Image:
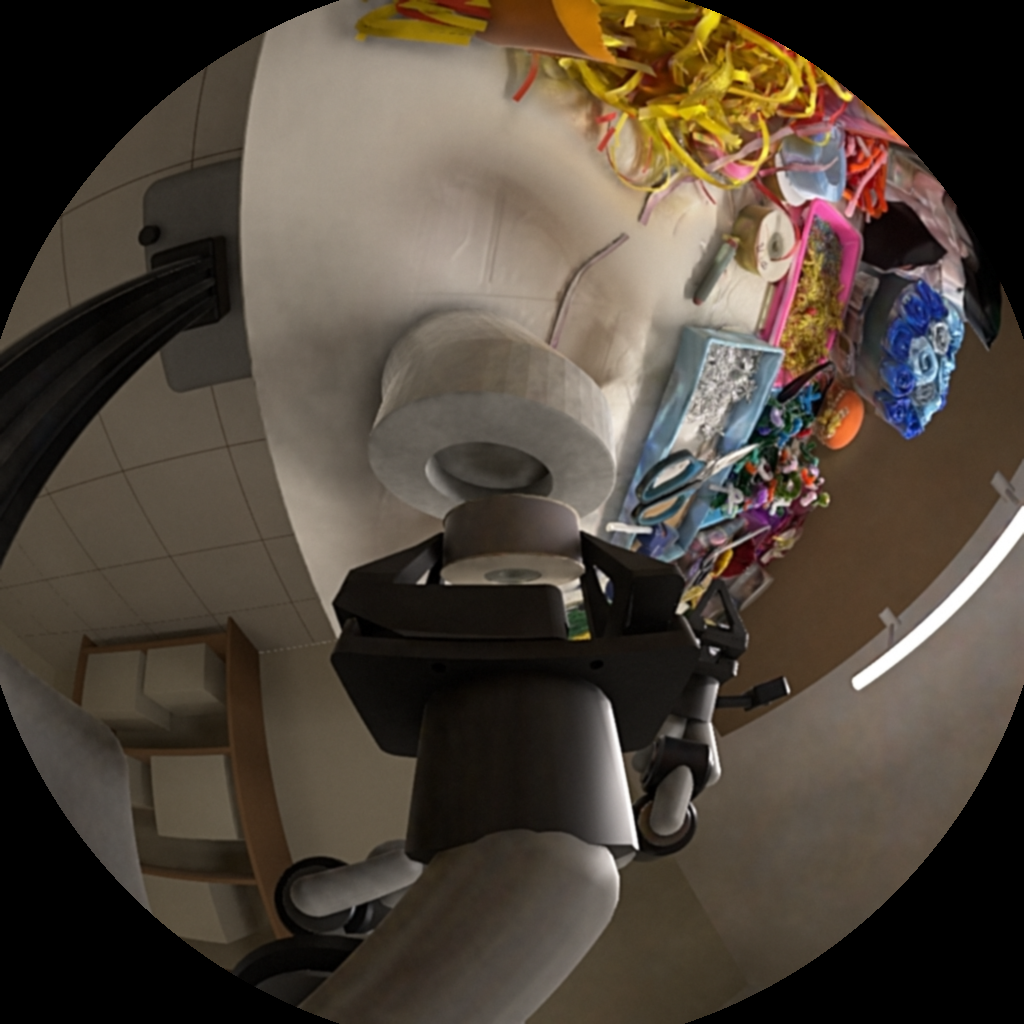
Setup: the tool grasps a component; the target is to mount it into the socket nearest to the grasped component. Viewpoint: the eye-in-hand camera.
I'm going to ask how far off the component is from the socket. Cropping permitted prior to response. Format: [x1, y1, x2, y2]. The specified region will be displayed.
[350, 310, 700, 660]
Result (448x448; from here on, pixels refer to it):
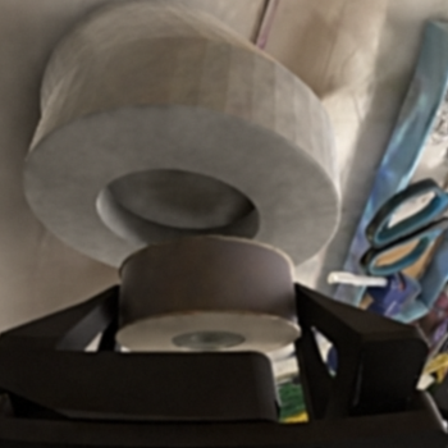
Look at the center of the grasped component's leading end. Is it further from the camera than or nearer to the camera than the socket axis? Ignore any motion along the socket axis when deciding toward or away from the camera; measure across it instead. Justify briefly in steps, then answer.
Leading end at (206, 275), socket at (178, 218)
Gap along the axis ≈ 26.8 mm
Pushed straight in, it lands at (212, 217)
Its miss has a component of 5.5 px nearer to the camera
Scale that way ≈ 1.21 px/mm
Offset = 5.5 / 1.21 = 4.5 mm
So: Nearer
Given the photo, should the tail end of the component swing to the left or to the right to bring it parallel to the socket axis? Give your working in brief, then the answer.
Leading end at (206, 275)
20 mm back along its center line: (207, 324)
If it were straight, that would be at (201, 323)
The difference has a component of 6.4 px to the right
At about 2.64 px/mm, that's 6.4 / 2.64 = 2.4 mm
Its tail end leans asin(2.4 / 20) = 7° that way, so its leading end points to the left
So: Left
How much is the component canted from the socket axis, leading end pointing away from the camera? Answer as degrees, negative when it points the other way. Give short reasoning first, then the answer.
Leading end at (206, 275)
20 mm back along its center line: (207, 324)
If it were straight, that would be at (201, 323)
The difference has a component of 0.4 px further from the camera
At about 0.84 px/mm, that's 0.4 / 0.84 = 0.5 mm
Its tail end leans asin(0.5 / 20) = 1° that way, so its leading end points nearer to the camera
So: -1
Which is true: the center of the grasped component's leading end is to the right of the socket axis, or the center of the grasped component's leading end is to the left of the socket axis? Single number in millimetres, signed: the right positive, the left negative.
14.5
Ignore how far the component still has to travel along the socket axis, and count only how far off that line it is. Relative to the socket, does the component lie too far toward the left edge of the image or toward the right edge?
It lies too far toward the right edge.
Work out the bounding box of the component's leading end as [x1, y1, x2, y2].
[119, 235, 293, 303]
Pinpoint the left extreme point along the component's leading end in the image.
(119, 274)
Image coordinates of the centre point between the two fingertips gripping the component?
(206, 297)
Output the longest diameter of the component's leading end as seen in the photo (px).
175 px
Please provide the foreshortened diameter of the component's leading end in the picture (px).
67 px
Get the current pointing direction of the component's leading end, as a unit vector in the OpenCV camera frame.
[-0.02, -0.91, 0.41]
